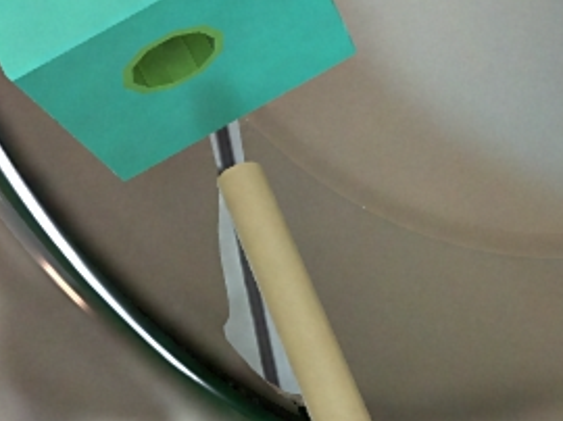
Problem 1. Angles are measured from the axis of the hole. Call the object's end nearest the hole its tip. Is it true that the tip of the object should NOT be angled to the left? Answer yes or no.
no
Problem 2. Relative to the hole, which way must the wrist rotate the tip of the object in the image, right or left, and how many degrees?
Left, 5 degrees
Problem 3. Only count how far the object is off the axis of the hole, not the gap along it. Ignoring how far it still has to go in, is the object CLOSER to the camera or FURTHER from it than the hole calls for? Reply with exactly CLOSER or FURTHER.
FURTHER
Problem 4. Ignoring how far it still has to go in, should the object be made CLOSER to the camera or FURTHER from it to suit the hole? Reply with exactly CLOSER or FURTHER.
CLOSER
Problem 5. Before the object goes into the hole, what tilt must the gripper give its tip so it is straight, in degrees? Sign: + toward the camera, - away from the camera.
+6°
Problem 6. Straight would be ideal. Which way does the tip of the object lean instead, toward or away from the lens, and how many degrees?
Away from the lens, 6°
